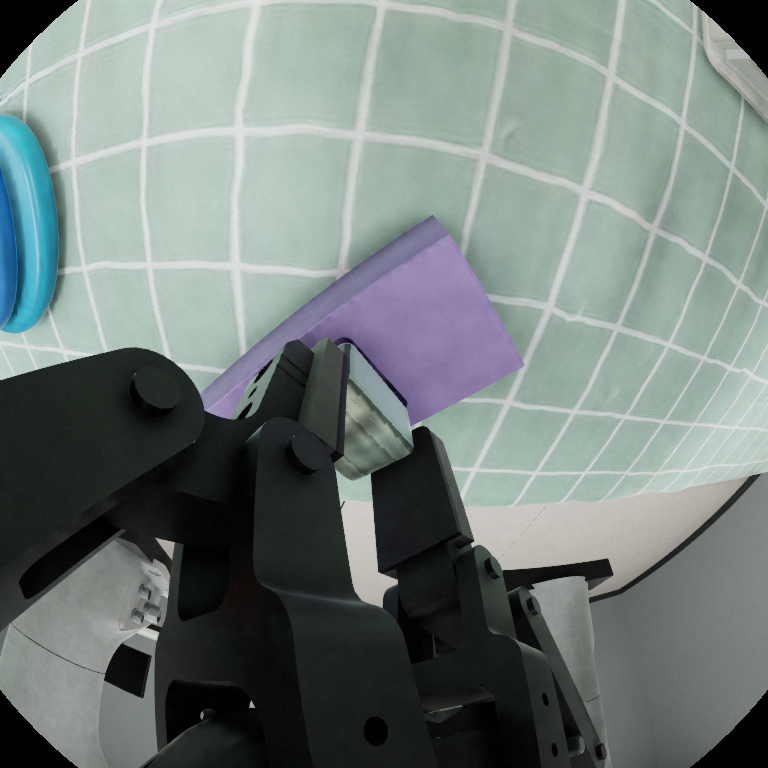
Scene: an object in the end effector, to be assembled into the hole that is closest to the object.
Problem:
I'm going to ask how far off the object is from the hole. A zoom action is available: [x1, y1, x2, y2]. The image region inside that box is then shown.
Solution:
[220, 280, 440, 500]
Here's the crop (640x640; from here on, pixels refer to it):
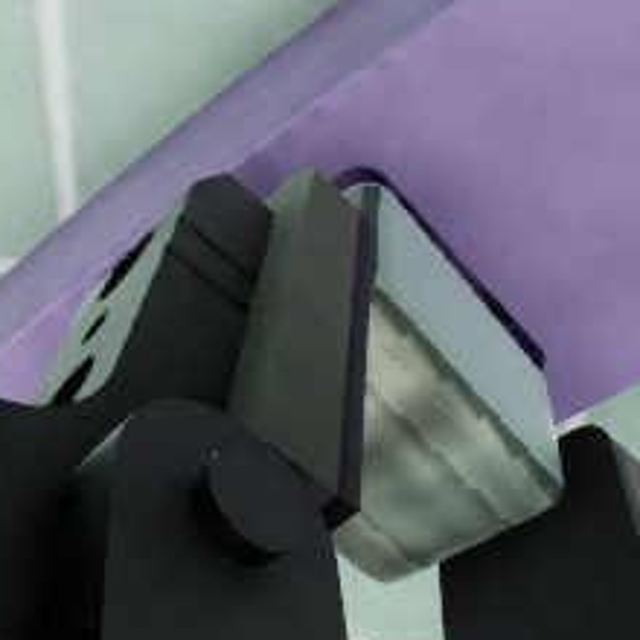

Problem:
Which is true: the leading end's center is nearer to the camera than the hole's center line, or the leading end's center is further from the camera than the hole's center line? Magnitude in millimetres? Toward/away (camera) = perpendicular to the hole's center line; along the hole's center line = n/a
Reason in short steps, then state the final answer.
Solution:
Leading end at (378, 332), hole at (377, 322)
Gap along the axis ≈ 4.0 mm
Pushed straight in, it lands at (381, 308)
Its miss has a component of 14.6 px nearer to the camera
Scale that way ≈ 7.43 px/mm
Offset = 14.6 / 7.43 = 2.0 mm
So: 2.0 mm nearer

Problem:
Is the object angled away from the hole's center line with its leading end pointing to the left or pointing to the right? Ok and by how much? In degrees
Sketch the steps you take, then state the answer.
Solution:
Leading end at (378, 332)
10 mm back along its center line: (376, 396)
If it were straight, that would be at (370, 400)
The difference has a component of 5.3 px to the right
At about 10.7 px/mm, that's 5.3 / 10.7 = 0.5 mm
Its tail end leans asin(0.5 / 10) = 3° that way, so its leading end points to the left
So: 3 degrees left

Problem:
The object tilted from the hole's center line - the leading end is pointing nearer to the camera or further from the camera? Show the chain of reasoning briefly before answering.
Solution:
If it were straight, the object would be seen about 40° from end-on
It's seen about 36° from end-on
Its tail end leans 40 - 36 = 4° nearer to the camera, so its leading end points further from the camera
So: further

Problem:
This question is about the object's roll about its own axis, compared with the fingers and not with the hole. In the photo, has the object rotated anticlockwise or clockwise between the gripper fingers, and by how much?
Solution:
It has rotated 8° clockwise between the fingers.

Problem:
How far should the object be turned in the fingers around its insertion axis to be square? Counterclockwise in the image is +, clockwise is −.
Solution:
8°

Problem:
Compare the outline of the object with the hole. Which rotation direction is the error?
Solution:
Clockwise

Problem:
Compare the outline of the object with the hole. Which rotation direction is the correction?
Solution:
Counterclockwise
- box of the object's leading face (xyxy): [197, 165, 549, 466]
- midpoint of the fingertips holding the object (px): (410, 429)
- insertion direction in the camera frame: [-0.01, -0.61, 0.79]
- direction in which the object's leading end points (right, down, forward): [-0.06, -0.57, 0.82]
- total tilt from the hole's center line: 4 degrees
